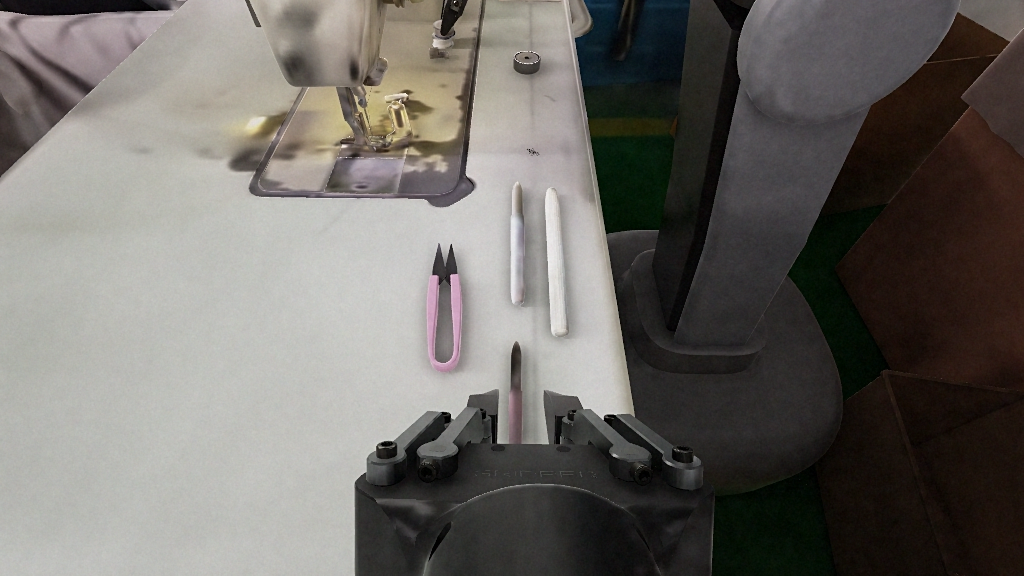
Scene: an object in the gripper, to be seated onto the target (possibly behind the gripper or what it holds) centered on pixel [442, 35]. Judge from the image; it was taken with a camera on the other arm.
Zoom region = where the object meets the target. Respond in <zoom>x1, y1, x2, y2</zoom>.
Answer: <zoom>410, 0, 510, 100</zoom>
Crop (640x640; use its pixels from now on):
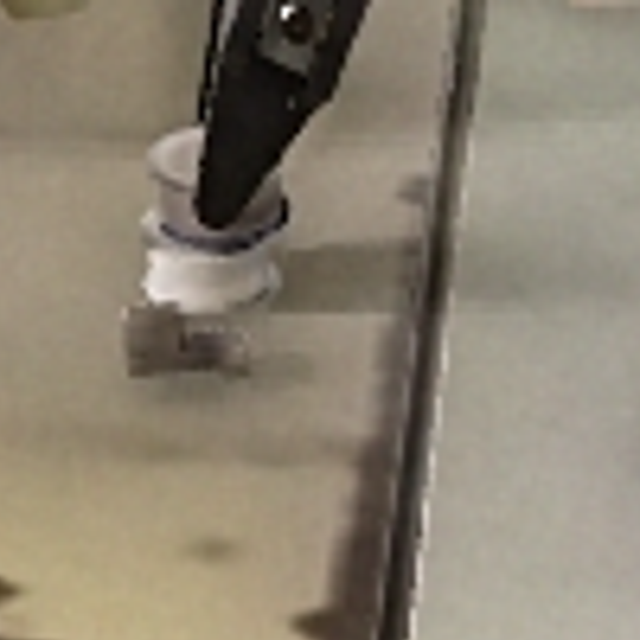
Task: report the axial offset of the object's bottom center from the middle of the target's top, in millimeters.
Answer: 2 mm
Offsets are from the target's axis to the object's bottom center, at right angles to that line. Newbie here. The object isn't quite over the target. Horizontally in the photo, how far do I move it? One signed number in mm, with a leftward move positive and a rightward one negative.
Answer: +3 mm
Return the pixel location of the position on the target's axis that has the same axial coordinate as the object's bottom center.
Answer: (205, 213)
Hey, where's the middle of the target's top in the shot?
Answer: (206, 225)
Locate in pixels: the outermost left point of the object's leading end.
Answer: (155, 221)
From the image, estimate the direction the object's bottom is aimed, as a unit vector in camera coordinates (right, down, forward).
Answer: [0.01, 0.58, 0.82]
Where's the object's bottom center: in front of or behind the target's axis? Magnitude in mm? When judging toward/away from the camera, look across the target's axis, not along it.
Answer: Can't tell exactly from this view: somewhere between 6 mm in front and 6 mm behind. A closer look or another angle would help.
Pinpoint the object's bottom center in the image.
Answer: (223, 215)
